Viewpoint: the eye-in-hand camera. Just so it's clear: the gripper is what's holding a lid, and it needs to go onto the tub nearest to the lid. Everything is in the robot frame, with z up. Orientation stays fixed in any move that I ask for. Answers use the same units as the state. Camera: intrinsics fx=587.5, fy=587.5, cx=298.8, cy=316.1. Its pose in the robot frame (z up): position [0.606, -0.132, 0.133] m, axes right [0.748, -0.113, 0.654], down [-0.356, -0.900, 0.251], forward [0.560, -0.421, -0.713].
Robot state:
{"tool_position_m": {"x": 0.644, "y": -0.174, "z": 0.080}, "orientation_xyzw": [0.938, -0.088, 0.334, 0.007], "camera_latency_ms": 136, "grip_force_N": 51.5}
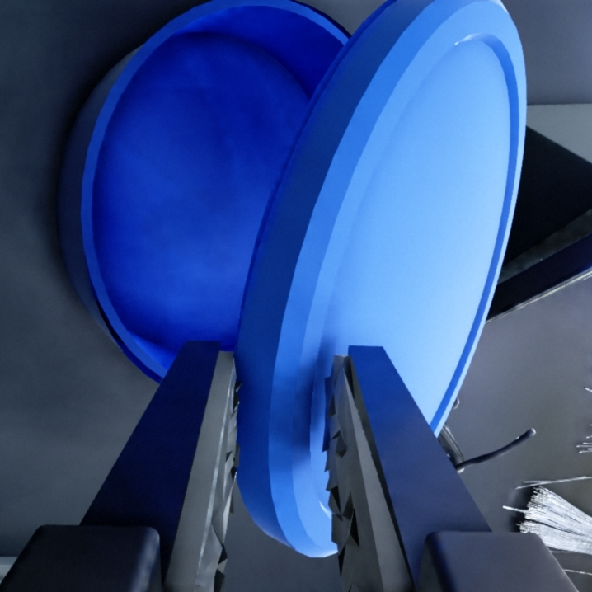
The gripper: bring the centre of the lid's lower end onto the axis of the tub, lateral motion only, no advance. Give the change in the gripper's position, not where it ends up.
{"x": 0.004, "y": 0.007, "z": 0.000}
